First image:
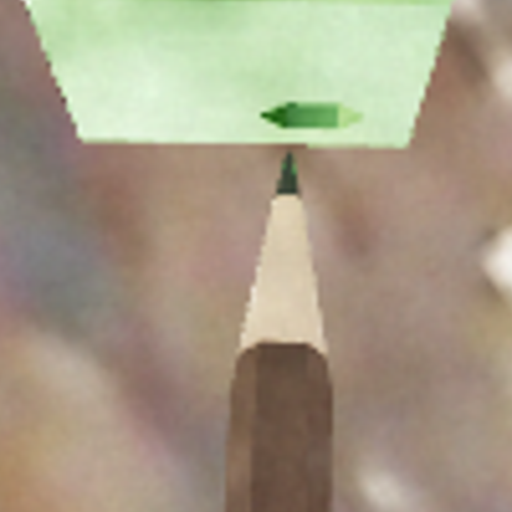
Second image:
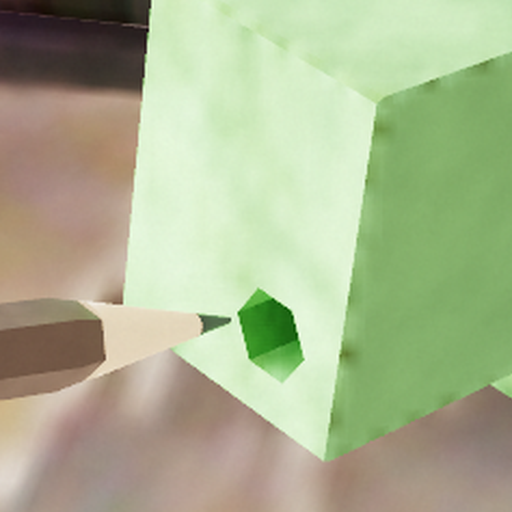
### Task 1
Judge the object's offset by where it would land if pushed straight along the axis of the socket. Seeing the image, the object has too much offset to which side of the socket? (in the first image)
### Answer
The left
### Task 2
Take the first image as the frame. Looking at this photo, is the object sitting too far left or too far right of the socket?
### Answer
It's sitting too far left.
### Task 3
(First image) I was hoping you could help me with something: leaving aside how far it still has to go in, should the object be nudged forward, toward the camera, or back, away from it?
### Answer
back
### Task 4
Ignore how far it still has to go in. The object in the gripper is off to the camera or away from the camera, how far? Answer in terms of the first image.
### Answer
To the camera, 2 mm.
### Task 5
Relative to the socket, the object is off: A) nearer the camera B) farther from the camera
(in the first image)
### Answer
A
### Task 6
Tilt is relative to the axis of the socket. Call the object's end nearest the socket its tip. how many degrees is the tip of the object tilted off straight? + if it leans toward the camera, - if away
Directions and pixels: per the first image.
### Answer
-13°
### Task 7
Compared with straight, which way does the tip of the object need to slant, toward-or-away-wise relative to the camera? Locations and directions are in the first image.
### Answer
Toward the camera
